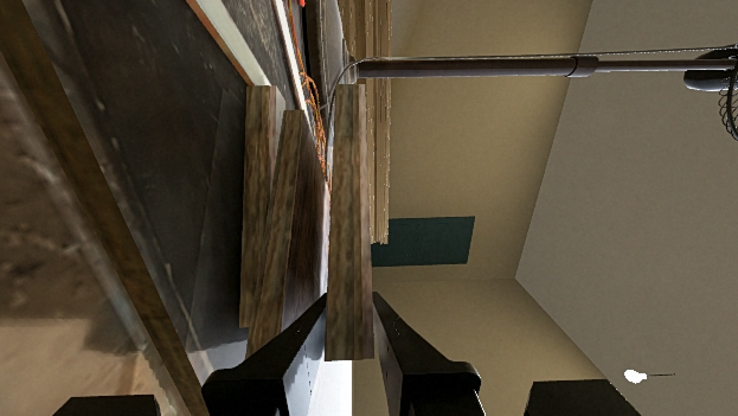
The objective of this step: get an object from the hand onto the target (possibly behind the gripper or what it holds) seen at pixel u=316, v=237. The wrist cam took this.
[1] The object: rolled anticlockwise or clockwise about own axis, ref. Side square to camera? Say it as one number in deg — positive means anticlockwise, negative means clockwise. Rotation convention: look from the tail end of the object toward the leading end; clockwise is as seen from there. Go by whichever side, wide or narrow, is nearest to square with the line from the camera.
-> -19
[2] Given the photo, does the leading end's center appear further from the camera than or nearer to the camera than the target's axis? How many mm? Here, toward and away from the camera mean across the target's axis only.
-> Hard to tell from this view: somewhere between 44.0 mm nearer and 15.0 mm nearer. I'd look again from closer, or from another side.
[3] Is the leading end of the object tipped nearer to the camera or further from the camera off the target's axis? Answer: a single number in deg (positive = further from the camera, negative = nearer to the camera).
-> -1
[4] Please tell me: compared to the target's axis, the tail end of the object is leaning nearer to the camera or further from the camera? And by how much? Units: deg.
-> 1° further
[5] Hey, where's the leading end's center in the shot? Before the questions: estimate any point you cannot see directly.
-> [341, 227]
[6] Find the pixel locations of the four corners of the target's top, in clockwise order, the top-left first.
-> [304, 109], [330, 194], [325, 333], [277, 360]
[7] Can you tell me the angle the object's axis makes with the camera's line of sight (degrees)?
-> 85
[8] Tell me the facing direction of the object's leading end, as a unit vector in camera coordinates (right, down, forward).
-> [-1.00, 0.01, -0.03]
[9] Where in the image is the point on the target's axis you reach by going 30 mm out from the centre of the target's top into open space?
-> [341, 236]
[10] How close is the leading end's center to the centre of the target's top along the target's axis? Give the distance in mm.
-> 32.2 mm
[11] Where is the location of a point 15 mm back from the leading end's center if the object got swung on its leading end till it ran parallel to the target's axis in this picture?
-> [355, 226]
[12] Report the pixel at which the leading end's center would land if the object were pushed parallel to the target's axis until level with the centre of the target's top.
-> [311, 228]
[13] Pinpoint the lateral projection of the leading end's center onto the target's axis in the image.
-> [343, 236]
